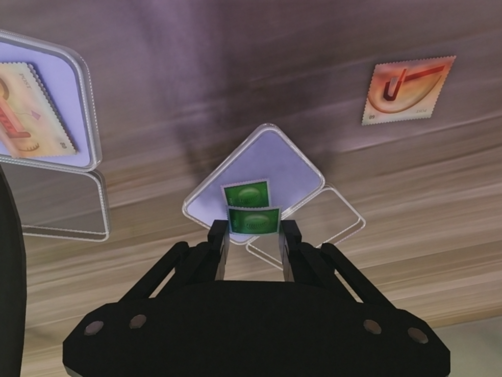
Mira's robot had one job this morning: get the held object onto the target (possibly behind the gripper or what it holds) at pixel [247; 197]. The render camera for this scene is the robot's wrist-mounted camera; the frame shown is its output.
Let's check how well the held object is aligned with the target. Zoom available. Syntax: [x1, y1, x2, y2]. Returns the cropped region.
[190, 160, 290, 260]
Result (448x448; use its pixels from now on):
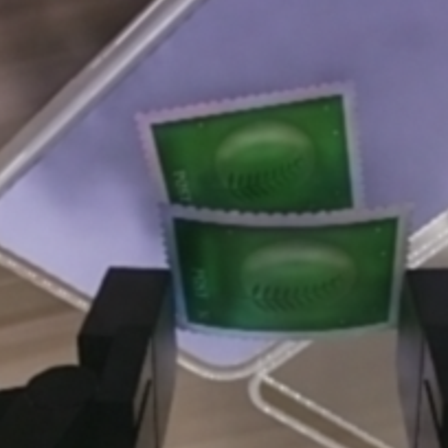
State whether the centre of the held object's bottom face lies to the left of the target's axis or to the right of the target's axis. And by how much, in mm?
2.2 mm right
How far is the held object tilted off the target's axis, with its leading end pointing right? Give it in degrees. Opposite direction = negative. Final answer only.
+6
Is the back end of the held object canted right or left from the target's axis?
left
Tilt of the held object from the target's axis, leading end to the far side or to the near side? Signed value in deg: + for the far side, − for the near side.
-6
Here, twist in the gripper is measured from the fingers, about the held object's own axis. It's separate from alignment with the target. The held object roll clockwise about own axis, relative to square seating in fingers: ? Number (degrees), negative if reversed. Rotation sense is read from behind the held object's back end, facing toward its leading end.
-1
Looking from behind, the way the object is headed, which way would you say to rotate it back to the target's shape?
Counterclockwise.
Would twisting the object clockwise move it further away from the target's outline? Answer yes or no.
Yes
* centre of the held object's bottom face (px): x=286, y=267
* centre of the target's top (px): x=256, y=167
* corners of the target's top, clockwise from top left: x=133, y=112, x=356, y=79, x=367, y=216, x=168, y=247
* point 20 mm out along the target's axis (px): x=269, y=267
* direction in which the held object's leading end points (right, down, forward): [0.01, -0.68, 0.74]
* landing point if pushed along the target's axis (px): x=272, y=166
